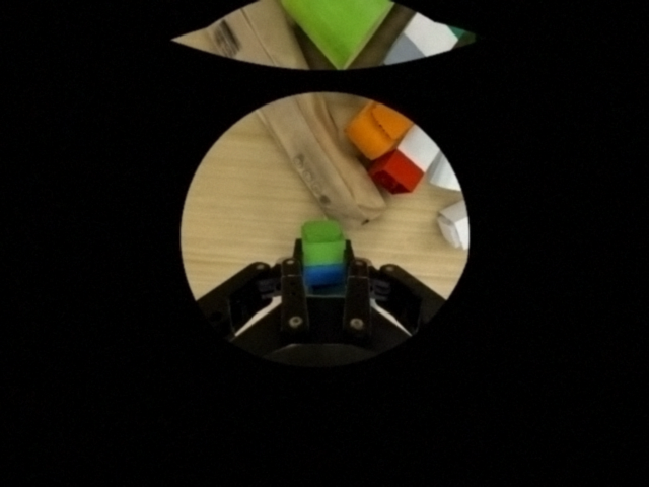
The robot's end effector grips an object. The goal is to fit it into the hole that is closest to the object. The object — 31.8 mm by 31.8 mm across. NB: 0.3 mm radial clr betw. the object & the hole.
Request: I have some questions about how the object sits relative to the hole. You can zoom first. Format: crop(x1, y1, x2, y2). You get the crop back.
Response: crop(260, 230, 370, 340)
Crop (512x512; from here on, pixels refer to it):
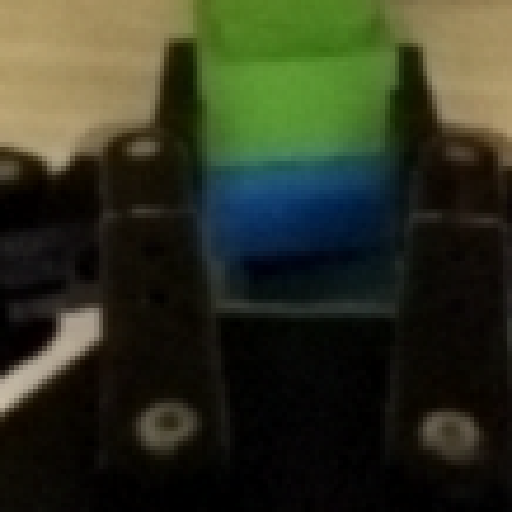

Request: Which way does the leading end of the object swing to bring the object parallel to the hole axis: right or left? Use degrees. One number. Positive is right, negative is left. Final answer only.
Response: +11

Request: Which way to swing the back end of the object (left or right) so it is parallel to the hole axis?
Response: left

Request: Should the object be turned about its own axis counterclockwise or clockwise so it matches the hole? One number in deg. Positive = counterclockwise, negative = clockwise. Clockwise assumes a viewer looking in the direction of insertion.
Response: -6

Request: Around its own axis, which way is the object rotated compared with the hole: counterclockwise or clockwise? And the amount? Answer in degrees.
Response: counterclockwise, 6 degrees

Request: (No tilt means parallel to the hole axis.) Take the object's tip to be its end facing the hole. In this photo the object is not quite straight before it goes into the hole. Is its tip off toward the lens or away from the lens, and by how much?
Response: Away from the lens, 5°

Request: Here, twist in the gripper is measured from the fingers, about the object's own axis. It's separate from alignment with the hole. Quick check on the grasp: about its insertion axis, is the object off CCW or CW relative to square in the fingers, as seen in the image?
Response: CCW
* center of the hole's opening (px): [307, 246]
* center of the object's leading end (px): [291, 197]
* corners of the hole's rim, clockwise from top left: [229, 214], [383, 183], [399, 283], [221, 317]
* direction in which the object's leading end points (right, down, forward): [0.01, 0.87, 0.49]
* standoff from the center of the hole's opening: 11.6 mm
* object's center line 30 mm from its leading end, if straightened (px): [253, 55]
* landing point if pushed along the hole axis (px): [305, 248]
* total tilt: 13 degrees
